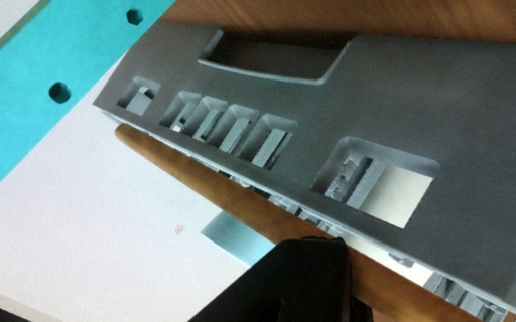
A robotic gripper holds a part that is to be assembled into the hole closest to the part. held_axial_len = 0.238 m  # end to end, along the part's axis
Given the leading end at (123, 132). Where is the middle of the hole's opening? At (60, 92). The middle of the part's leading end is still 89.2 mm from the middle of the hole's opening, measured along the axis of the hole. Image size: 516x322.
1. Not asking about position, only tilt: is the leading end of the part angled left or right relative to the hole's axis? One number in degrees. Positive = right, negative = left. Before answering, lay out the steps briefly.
Leading end at (123, 132)
50 mm back along its center line: (177, 164)
If it were straight, that would be at (179, 161)
The difference has a component of 1.9 px left
At about 3.22 px/mm, that's 1.9 / 3.22 = 0.6 mm
Its rear end leans asin(0.6 / 50) = 1° that way, so its leading end points right
Answer: +1

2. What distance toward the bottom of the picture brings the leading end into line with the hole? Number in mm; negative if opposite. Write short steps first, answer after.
Leading end at (123, 132), hole at (60, 92)
Gap along the axis ≈ 89.2 mm
Pushed straight in, it lands at (65, 101)
Its miss has a component of 9.1 px toward the bottom of the picture
Scale that way ≈ 2.02 px/mm
Offset = 9.1 / 2.02 = 4.5 mm
Answer: -4.5

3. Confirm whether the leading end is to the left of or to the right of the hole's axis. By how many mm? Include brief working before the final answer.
Leading end at (123, 132), hole at (60, 92)
Gap along the axis ≈ 89.2 mm
Pushed straight in, it lands at (65, 101)
Its miss has a component of 4.4 px right
Scale that way ≈ 2.09 px/mm
Offset = 4.4 / 2.09 = 2.1 mm
Answer: 2.1 mm right

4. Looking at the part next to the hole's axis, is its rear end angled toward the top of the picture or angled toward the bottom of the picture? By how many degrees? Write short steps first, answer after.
Leading end at (123, 132)
50 mm back along its center line: (177, 164)
If it were straight, that would be at (179, 161)
The difference has a component of 3.2 px toward the bottom of the picture
At about 3.33 px/mm, that's 3.2 / 3.33 = 1.0 mm
Its rear end leans asin(1.0 / 50) = 1° that way, so its leading end points toward the top of the picture
Answer: 1 deg down

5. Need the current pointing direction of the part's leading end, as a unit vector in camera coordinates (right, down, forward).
[-0.51, -0.23, 0.83]

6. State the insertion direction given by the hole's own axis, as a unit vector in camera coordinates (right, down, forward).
[-0.52, -0.21, 0.82]
